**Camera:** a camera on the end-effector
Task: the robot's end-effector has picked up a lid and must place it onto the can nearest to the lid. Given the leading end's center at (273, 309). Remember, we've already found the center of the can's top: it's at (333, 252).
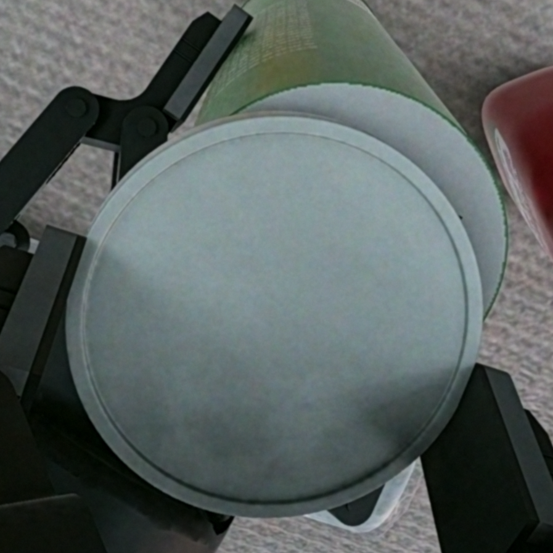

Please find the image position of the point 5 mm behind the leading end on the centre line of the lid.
(276, 319)

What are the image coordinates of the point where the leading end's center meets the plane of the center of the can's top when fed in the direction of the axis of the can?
(273, 268)

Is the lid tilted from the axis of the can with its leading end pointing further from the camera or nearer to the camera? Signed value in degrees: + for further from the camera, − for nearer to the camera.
8

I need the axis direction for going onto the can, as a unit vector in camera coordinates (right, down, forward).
[0.01, -0.32, 0.95]

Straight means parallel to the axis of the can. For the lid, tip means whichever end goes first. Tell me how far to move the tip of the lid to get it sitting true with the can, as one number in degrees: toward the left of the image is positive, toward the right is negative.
-7°

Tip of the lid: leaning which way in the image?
Left

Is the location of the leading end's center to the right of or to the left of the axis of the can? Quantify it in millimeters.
left, 12 mm

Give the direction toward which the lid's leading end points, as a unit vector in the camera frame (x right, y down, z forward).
[-0.10, -0.17, 0.98]

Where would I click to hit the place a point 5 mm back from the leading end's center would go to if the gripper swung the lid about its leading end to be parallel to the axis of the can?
(273, 323)

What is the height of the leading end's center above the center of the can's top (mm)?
17 mm

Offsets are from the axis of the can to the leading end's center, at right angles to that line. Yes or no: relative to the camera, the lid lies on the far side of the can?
Yes

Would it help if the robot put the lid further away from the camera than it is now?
No

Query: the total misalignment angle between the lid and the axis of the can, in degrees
11 deg
